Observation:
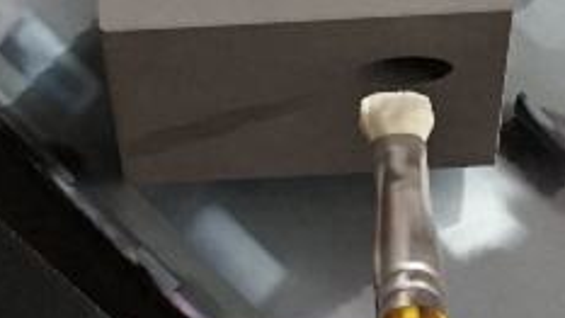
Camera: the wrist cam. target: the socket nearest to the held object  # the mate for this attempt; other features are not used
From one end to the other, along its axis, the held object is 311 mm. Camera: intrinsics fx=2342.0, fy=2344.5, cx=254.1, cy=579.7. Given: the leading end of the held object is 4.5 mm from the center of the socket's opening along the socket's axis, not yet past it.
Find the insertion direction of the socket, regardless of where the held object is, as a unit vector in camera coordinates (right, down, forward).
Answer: [-0.04, -0.93, 0.35]

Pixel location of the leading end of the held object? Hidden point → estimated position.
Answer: (394, 93)

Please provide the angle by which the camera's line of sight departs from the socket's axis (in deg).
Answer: 57.2°

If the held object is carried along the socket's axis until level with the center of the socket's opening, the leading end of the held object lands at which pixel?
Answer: (392, 64)

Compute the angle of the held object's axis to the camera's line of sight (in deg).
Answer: 39.7°

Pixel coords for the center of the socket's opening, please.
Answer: (404, 70)

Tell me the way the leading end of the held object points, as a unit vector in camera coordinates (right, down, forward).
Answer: [-0.01, -0.78, 0.63]

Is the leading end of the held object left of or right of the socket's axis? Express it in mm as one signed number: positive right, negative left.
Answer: -1.5

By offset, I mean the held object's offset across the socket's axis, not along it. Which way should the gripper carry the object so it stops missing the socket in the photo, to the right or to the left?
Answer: It should carry it to the right.

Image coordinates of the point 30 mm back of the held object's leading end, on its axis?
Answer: (406, 249)

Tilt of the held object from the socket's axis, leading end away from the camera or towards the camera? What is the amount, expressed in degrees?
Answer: Away, 18.0°

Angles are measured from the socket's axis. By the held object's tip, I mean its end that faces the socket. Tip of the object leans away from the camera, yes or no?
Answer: Yes

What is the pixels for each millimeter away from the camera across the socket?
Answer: 4.1

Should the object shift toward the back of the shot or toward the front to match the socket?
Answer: Toward the back

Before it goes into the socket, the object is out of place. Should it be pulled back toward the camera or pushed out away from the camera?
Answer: Pushed out

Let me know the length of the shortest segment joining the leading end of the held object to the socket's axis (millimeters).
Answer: 2.3 mm
